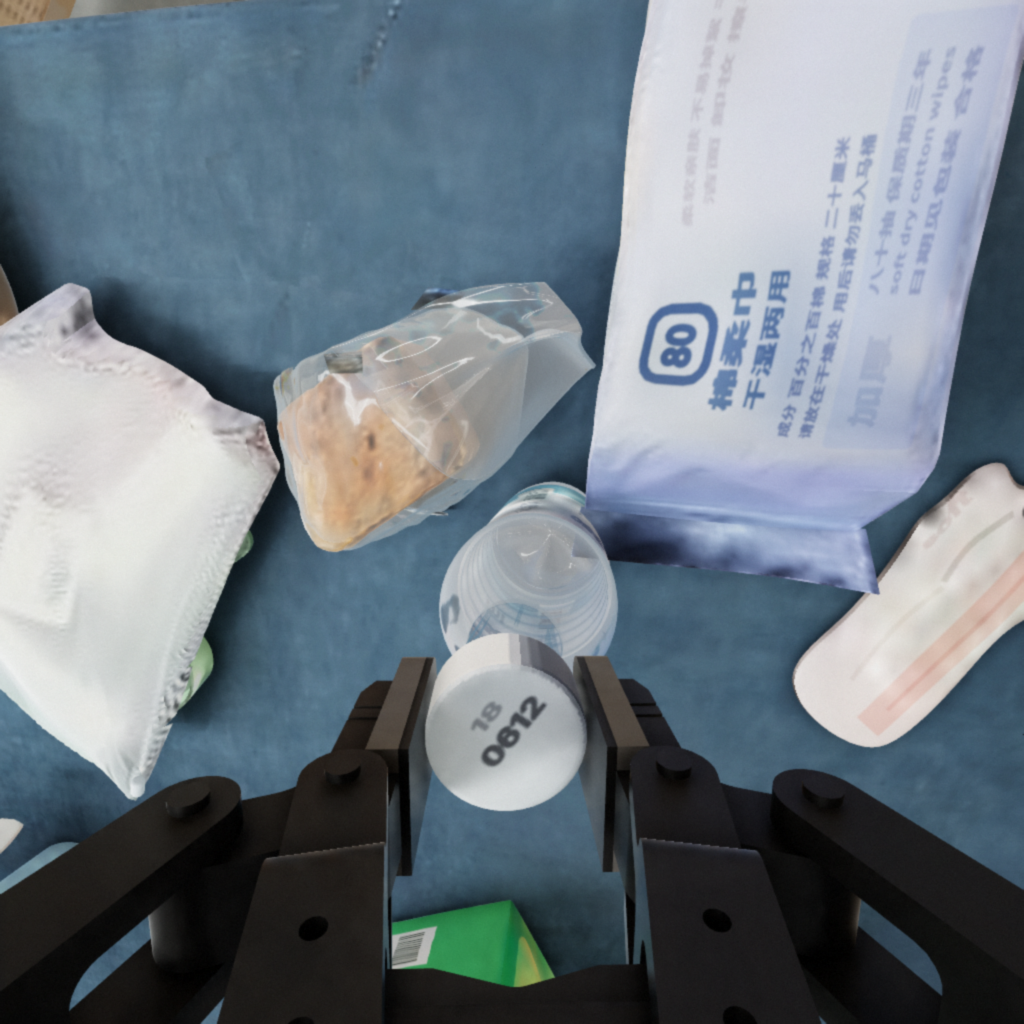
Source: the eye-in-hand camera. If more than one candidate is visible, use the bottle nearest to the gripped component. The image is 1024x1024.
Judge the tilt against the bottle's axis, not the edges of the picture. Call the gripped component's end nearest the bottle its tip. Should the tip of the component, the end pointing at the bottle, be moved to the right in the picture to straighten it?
Yes
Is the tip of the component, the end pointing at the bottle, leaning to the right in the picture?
No
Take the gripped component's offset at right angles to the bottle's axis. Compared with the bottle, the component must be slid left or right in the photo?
Left
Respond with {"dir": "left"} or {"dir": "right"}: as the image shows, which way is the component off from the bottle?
{"dir": "right"}
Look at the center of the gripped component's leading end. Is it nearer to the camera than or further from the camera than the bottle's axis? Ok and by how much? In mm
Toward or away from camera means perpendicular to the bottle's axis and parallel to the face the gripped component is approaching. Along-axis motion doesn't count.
nearer, 4 mm
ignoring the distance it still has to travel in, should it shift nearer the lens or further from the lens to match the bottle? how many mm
further from the lens, 4 mm
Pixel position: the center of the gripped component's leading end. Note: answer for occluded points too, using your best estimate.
(505, 698)
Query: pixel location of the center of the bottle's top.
(507, 669)
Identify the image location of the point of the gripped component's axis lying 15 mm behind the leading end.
(506, 739)
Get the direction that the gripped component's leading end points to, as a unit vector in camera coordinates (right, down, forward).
[-0.02, -0.19, 0.98]
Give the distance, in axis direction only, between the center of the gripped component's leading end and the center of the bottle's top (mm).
21 mm
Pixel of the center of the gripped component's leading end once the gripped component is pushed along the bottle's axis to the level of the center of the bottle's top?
(518, 655)
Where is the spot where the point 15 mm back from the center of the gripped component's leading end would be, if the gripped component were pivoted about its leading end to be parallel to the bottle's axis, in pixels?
(493, 738)
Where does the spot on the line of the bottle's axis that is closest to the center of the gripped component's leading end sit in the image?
(493, 714)
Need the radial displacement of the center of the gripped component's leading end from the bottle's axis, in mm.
5 mm
